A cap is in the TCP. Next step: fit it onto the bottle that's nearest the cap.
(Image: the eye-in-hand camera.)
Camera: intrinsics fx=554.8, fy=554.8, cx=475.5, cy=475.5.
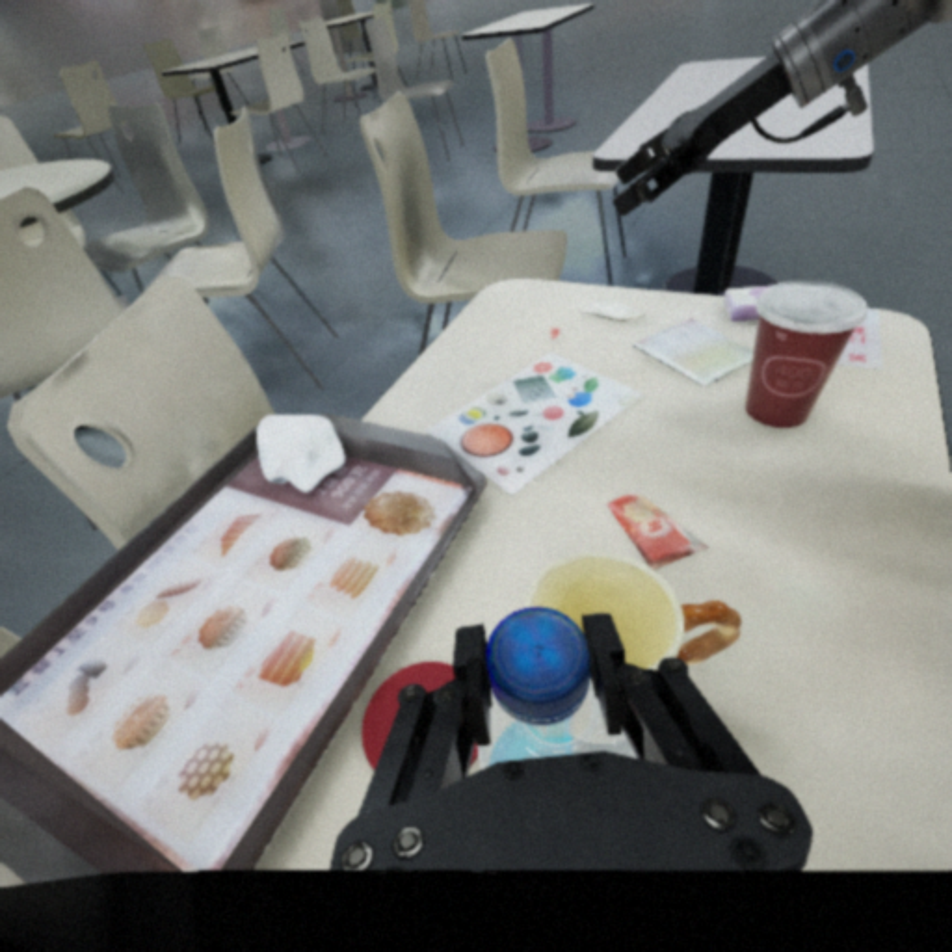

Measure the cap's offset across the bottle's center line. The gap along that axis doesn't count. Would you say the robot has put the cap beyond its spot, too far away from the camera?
No
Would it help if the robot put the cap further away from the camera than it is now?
Yes
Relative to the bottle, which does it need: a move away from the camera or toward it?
away
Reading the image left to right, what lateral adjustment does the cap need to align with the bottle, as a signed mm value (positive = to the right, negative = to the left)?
+5.0 mm
